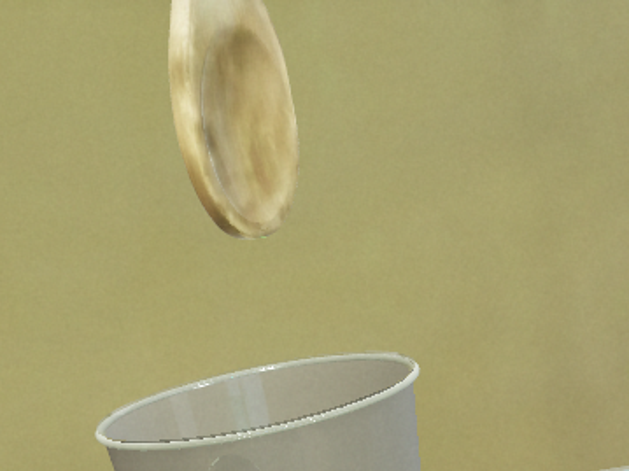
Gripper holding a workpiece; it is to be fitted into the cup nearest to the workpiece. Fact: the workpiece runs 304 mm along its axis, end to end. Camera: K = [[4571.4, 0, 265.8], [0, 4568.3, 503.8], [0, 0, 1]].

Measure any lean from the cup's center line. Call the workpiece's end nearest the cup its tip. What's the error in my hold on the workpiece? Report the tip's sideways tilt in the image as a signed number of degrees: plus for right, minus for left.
-3°
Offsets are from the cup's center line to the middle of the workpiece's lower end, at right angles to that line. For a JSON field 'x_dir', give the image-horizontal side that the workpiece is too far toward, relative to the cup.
right
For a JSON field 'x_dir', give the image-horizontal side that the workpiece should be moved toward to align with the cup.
left
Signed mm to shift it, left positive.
10 mm
